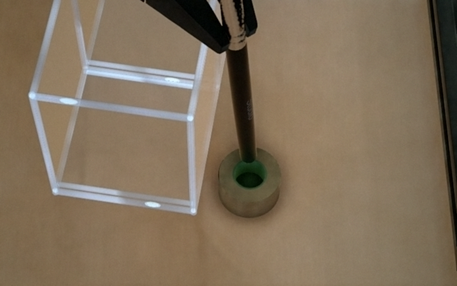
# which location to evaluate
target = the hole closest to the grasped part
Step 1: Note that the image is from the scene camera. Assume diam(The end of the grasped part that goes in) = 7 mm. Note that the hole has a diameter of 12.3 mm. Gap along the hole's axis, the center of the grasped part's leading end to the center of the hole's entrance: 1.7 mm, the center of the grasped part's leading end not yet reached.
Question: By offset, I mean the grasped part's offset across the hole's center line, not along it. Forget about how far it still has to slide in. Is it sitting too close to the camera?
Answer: No
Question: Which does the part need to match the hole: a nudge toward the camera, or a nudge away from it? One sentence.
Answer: It needs a nudge toward the camera.
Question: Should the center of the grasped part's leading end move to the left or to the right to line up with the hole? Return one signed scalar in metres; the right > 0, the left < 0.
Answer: 0.0007
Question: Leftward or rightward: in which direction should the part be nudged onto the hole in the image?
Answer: Rightward
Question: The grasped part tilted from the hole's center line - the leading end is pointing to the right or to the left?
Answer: right
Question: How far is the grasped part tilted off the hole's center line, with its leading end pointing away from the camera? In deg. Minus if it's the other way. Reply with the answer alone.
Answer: -1
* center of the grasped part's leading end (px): [248, 157]
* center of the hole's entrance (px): [249, 174]
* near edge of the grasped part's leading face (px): [248, 165]
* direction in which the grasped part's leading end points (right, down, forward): [0.07, 0.49, 0.87]
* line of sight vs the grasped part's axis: 29°
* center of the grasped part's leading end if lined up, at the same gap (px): [249, 172]
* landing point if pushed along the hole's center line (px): [248, 159]
